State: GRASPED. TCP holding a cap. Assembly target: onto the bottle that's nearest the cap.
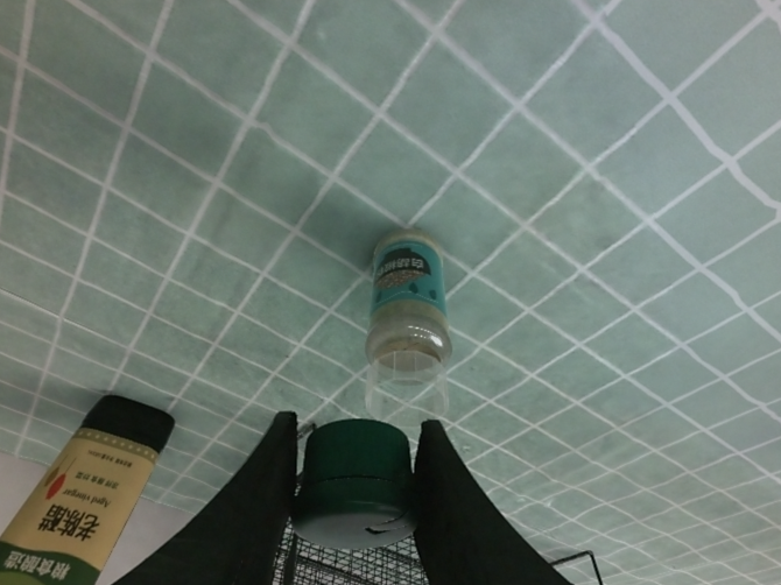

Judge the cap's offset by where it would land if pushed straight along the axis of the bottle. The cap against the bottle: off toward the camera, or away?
toward the camera

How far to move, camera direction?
7.1 mm away from the camera.

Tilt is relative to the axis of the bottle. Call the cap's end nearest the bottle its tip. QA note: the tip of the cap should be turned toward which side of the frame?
Right

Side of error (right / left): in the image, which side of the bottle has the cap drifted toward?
Left

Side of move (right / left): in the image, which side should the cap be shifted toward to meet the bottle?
Right

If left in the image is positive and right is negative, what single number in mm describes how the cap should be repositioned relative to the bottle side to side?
-16.2 mm

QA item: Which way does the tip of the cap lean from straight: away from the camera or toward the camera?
The tip leans 4° toward the camera.
